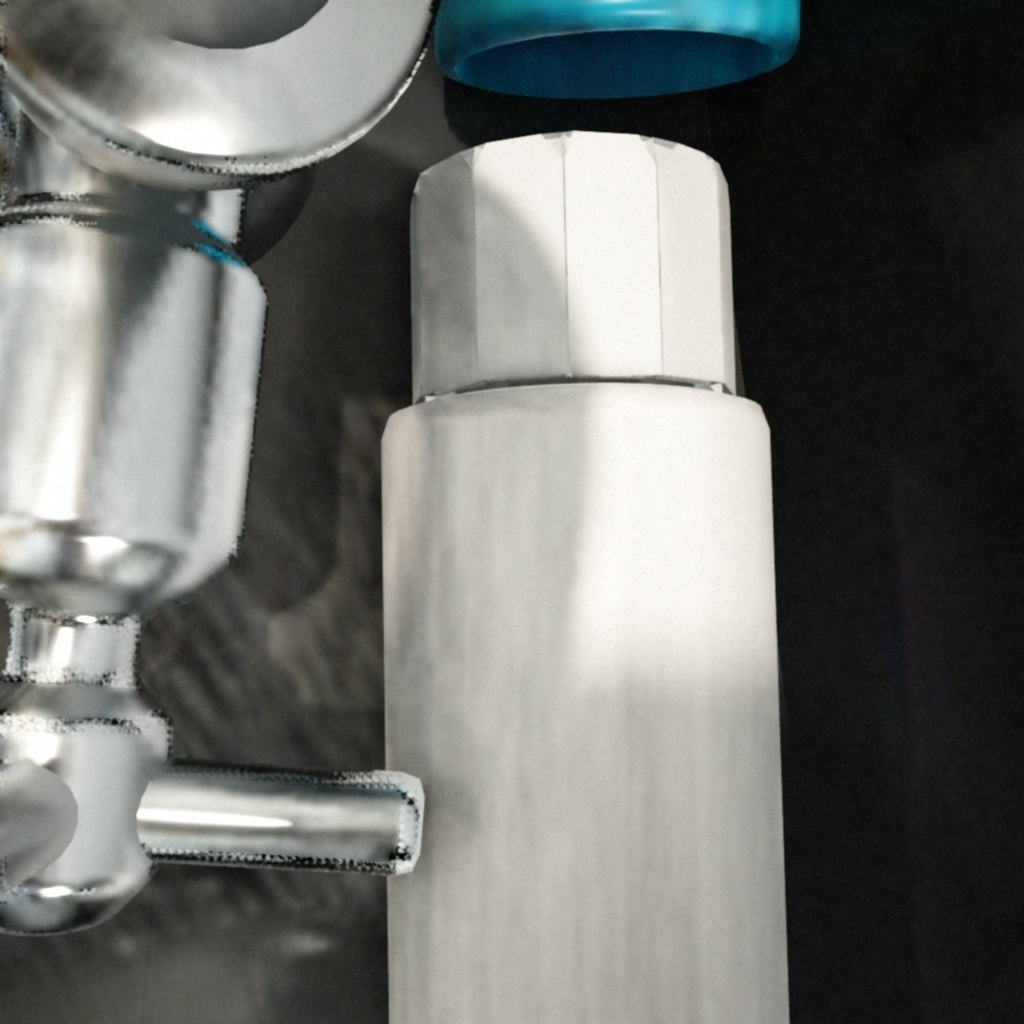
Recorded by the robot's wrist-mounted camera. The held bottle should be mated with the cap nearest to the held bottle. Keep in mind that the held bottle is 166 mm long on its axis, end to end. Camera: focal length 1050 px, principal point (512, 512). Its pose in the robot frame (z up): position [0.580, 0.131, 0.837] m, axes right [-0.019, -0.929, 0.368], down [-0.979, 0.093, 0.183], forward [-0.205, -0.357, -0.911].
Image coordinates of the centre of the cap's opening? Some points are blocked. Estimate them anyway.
(614, 67)
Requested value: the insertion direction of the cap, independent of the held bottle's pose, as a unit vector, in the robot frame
[1.00, 0.00, 0.00]
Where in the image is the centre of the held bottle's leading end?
(567, 195)
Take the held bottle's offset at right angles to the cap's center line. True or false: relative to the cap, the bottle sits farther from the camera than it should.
False
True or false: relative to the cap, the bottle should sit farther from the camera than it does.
True
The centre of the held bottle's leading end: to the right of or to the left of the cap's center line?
Left
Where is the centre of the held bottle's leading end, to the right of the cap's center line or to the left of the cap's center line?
Left
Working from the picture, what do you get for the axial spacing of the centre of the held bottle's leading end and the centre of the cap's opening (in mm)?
14.0 mm
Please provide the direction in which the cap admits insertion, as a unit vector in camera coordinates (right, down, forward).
[-0.02, -0.98, -0.20]
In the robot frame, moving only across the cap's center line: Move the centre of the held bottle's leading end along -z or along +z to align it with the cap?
-z
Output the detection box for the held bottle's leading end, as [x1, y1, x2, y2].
[412, 131, 728, 243]
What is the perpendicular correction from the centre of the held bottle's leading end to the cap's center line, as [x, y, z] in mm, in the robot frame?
[0.0, -7.8, -4.4]
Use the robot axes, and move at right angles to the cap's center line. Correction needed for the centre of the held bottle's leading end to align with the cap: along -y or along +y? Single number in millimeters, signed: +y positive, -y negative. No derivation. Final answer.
-7.8
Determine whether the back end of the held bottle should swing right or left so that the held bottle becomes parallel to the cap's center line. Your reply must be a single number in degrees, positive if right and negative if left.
-1
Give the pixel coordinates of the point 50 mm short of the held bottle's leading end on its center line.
(578, 668)
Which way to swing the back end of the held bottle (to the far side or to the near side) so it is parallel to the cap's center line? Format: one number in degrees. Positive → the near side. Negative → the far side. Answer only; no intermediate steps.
-15
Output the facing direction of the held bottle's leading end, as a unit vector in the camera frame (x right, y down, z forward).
[-0.02, -1.00, 0.05]
